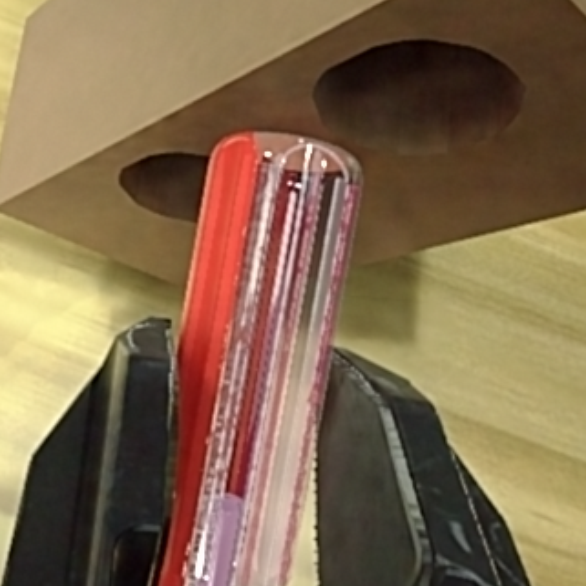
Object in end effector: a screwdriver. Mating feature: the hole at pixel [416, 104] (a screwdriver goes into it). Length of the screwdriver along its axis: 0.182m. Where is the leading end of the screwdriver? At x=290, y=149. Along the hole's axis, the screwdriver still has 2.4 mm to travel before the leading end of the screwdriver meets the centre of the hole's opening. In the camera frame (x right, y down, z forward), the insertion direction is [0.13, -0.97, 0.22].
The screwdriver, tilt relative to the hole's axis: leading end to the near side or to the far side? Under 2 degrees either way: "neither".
Near side
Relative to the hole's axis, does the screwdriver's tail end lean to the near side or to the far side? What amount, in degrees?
14.1 degrees to the far side
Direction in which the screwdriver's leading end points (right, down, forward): [0.17, -0.98, -0.03]
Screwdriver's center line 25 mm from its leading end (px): x=260, y=320
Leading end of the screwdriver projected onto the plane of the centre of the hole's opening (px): x=292, y=134
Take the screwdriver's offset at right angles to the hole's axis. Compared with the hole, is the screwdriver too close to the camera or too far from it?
Too far
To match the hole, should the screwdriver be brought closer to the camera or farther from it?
Closer
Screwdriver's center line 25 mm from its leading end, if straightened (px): x=270, y=314
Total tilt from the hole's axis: 14.7 degrees
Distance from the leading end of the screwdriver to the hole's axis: 18.8 mm
